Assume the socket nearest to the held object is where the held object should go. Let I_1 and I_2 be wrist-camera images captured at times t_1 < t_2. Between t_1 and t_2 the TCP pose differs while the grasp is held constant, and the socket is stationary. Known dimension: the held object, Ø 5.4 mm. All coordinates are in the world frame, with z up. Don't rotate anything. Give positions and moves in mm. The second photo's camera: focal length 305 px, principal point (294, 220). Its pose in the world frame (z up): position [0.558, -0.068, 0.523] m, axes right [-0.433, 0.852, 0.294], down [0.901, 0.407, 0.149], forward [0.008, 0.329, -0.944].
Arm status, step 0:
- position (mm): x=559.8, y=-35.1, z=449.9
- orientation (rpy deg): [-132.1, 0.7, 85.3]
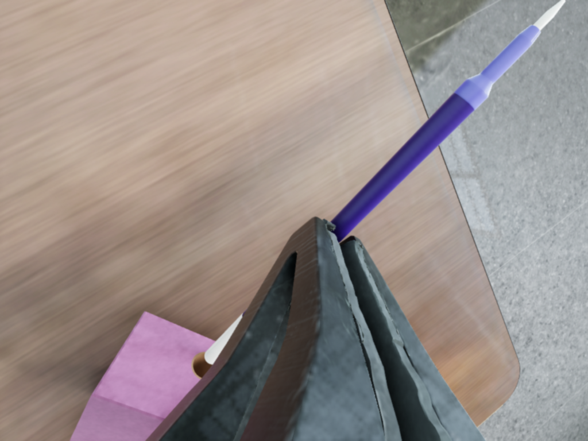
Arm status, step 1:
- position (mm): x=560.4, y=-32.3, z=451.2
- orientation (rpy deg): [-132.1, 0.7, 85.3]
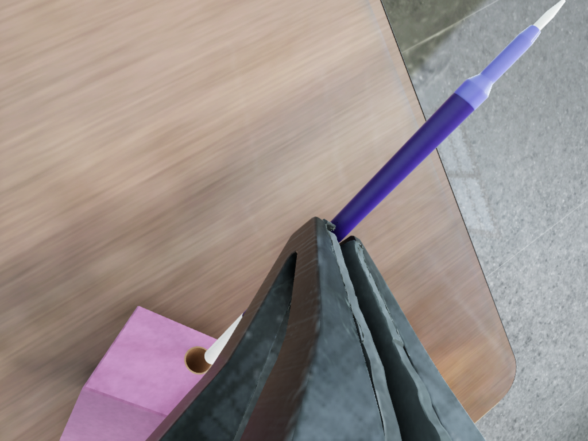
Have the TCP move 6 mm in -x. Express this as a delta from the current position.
x=-6.0, y=0.0, z=0.0
